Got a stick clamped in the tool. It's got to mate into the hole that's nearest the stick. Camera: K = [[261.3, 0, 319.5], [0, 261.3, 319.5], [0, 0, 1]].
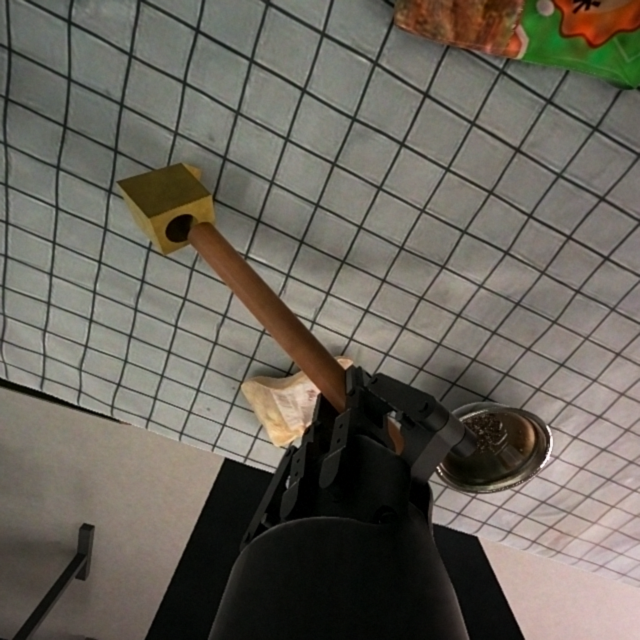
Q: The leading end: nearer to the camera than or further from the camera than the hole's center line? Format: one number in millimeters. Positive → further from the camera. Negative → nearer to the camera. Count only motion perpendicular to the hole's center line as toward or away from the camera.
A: 18
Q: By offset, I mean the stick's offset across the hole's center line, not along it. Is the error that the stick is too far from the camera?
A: Yes
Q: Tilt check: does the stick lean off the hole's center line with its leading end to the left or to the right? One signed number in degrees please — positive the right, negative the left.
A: 0
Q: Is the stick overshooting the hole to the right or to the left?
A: right
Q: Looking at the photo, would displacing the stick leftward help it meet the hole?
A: Yes
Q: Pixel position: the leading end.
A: (201, 233)
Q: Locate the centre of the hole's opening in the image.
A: (182, 228)
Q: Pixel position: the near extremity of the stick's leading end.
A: (194, 225)
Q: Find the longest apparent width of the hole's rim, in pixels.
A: 36 px
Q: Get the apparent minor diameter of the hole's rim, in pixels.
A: 26 px
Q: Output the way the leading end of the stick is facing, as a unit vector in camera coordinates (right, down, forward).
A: [-0.67, -0.72, 0.15]
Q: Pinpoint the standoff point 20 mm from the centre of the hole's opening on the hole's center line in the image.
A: (197, 245)
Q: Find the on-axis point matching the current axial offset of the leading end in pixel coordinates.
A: (182, 228)
